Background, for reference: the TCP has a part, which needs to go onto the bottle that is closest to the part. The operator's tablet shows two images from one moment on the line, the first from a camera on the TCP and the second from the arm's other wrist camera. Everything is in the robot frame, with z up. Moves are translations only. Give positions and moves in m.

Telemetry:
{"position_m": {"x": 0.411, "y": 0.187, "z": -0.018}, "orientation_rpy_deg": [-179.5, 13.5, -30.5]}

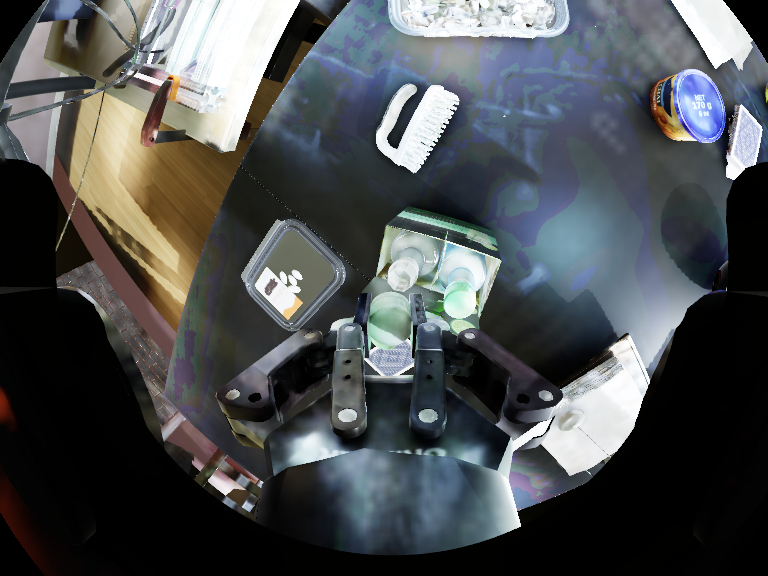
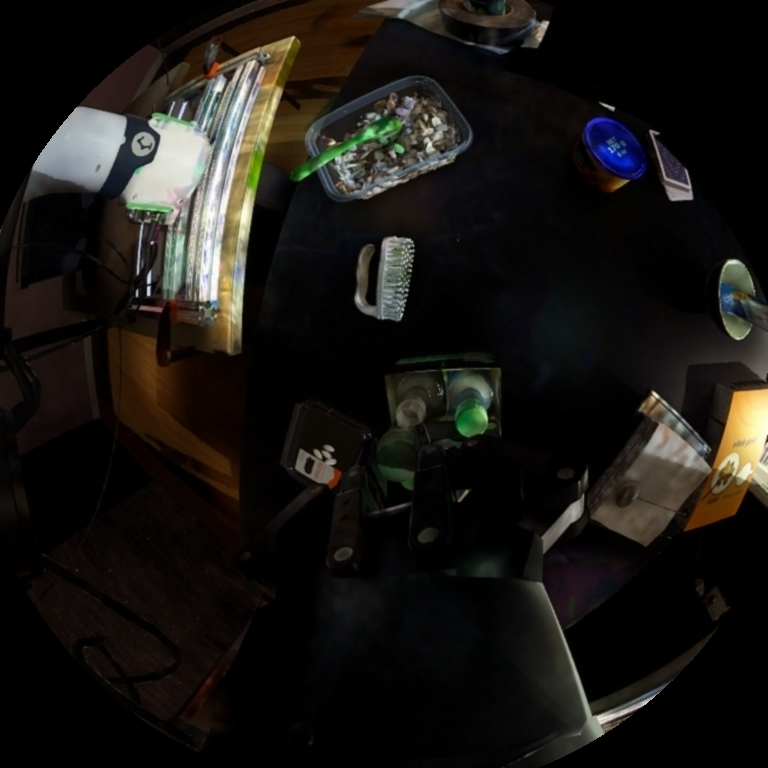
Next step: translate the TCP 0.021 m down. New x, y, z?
{"x": 0.411, "y": 0.187, "z": -0.039}
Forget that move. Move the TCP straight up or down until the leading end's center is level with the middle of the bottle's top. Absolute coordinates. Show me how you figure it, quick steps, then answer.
Now at {"x": 0.411, "y": 0.187, "z": -0.018}
Move by {"x": 0.000, "y": 0.000, "z": -0.058}
x: 0.411 + 0.000 = 0.411
y: 0.187 + 0.000 = 0.187
z: -0.018 - 0.058 = -0.076
Answer: {"x": 0.411, "y": 0.187, "z": -0.076}
